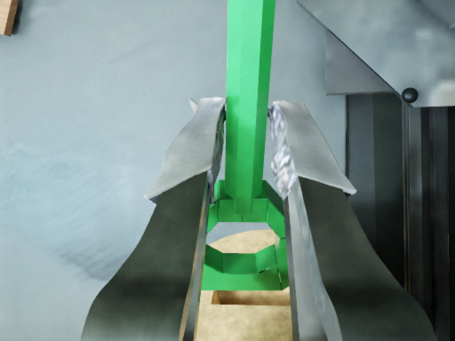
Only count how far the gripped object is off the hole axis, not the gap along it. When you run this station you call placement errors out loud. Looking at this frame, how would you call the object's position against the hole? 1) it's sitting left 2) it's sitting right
1
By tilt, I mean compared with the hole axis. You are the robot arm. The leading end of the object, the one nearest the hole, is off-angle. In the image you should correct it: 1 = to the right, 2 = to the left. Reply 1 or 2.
1
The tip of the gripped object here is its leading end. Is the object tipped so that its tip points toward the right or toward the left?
Its tip points toward the left.
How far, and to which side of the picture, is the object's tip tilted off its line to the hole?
9° to the left
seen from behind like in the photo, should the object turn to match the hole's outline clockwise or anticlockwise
clockwise
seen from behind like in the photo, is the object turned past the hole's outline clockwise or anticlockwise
anticlockwise
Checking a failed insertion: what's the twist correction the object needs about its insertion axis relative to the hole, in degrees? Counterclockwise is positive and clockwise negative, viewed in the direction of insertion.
-9°
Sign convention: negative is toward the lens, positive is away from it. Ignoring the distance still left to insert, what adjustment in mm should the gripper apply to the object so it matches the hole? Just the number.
7.6
